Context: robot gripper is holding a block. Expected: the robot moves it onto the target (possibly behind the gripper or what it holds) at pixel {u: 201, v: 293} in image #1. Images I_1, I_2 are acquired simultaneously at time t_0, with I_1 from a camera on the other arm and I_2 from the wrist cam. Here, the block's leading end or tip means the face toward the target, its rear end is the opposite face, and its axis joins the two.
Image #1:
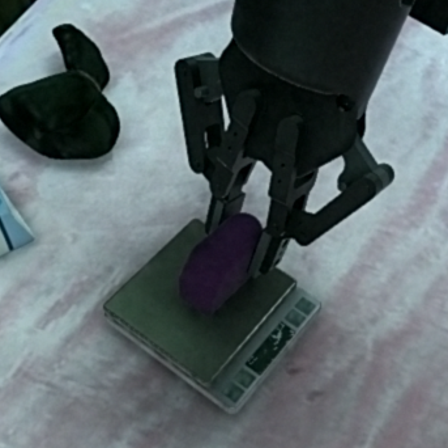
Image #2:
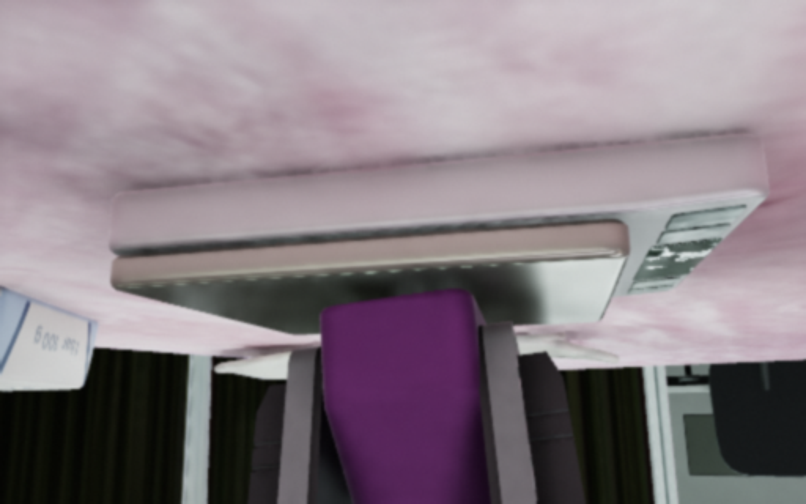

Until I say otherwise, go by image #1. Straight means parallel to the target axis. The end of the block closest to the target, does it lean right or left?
It leans left.
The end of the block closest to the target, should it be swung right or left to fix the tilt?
It should be swung right.
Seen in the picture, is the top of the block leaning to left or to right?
right
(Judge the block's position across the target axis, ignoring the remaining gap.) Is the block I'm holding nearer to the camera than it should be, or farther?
It's farther than it should be.
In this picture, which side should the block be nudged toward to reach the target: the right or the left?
It should be nudged toward the left.
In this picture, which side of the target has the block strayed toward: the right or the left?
It has strayed toward the right.
